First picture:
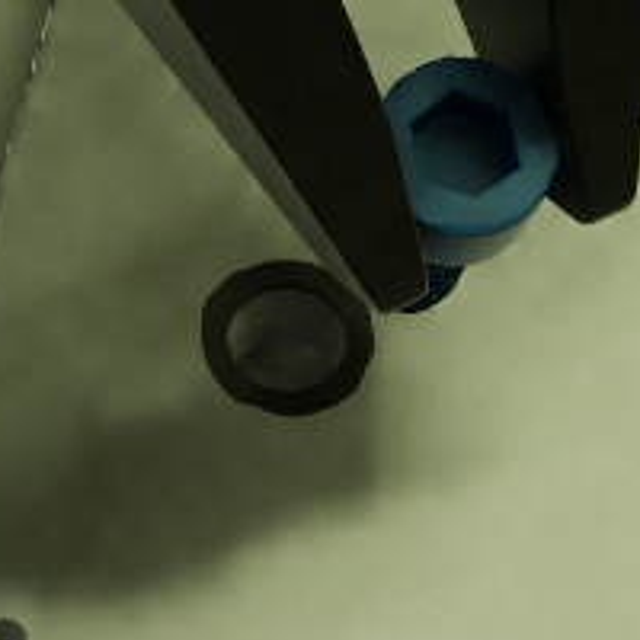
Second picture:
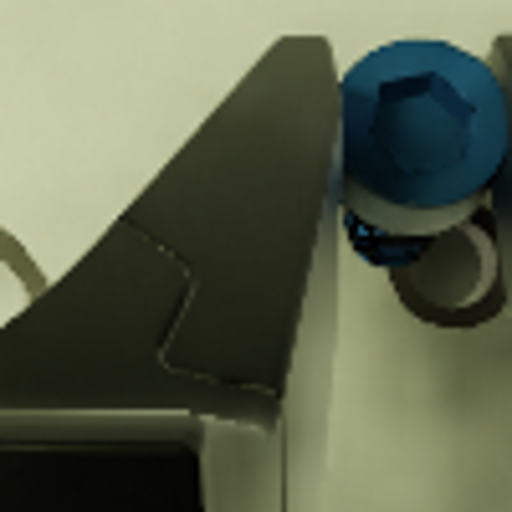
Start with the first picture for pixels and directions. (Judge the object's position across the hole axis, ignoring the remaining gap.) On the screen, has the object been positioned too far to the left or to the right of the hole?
It has been positioned too far to the right.
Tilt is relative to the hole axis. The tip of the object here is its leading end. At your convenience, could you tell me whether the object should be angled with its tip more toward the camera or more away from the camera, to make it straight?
Toward
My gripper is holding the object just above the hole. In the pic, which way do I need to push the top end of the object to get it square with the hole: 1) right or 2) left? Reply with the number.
2
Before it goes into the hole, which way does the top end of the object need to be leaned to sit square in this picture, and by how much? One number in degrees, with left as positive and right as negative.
6.9°
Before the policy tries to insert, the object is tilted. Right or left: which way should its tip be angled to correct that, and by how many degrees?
Right, 6.9 degrees
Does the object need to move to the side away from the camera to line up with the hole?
No
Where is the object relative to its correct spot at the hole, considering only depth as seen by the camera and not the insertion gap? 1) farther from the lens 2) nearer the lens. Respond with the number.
1
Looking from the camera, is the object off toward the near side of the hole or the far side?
Far side
